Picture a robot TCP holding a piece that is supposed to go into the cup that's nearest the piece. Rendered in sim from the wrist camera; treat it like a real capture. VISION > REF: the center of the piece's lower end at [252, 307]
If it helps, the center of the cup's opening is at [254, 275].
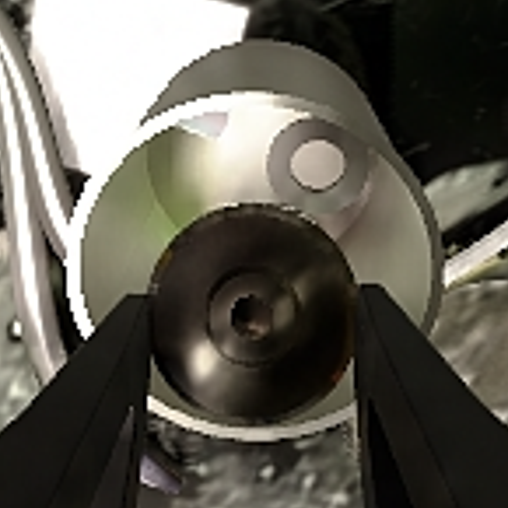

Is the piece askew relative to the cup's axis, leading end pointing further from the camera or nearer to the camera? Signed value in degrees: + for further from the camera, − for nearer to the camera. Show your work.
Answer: If it were straight, the piece would be seen about 30° from end-on
It's seen about 11° from end-on
Its tail end leans 30 - 11 = 19° nearer to the camera, so its leading end points further from the camera
=> 19

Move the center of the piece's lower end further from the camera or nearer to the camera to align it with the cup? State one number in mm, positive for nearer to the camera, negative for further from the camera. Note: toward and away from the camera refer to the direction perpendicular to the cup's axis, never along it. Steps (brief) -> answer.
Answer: Leading end at [252, 307], cup at [254, 275]
Gap along the axis ≈ 8.8 mm
Pushed straight in, it lands at [254, 278]
Its miss has a component of 2.6 px further from the camera
Scale that way ≈ 5.77 px/mm
Offset = 2.6 / 5.77 = 0.5 mm
=> 0.5
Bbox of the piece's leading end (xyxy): [148, 201, 356, 416]
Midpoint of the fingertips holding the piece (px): [252, 323]
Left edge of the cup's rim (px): [77, 264]
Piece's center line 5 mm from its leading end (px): [252, 314]
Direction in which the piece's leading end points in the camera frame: [0.00, 0.12, 0.99]
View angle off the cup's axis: 28 degrees
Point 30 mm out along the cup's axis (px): [247, 396]
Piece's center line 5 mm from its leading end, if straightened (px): [251, 326]
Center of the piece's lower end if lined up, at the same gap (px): [252, 304]
